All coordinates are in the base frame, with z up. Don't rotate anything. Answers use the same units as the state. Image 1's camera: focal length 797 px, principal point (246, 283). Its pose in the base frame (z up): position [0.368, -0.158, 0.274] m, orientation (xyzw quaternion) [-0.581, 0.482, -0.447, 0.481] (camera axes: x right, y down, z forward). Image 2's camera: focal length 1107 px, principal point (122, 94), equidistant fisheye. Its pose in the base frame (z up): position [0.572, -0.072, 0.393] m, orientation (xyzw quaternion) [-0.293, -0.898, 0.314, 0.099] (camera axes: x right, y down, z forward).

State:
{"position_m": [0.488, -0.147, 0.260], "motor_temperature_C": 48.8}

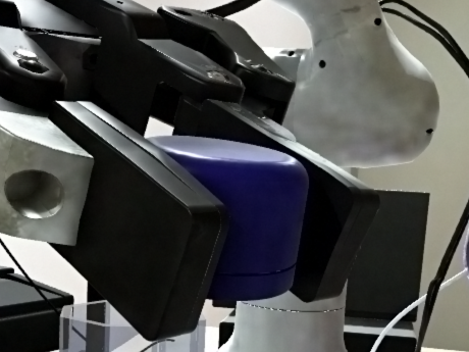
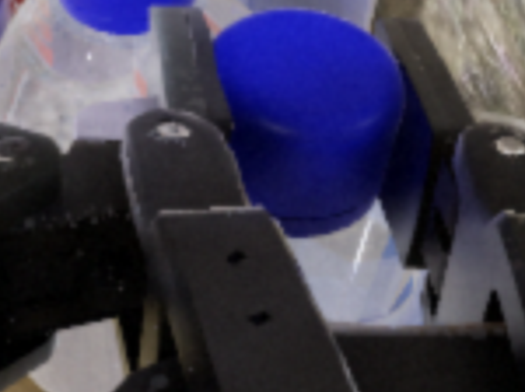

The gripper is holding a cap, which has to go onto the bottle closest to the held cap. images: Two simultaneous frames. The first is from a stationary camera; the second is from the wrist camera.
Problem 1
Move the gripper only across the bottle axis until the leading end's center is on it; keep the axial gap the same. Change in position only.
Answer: [-0.008, 0.010, 0.000]

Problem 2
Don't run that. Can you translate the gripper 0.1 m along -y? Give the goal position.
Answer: [0.488, -0.247, 0.260]
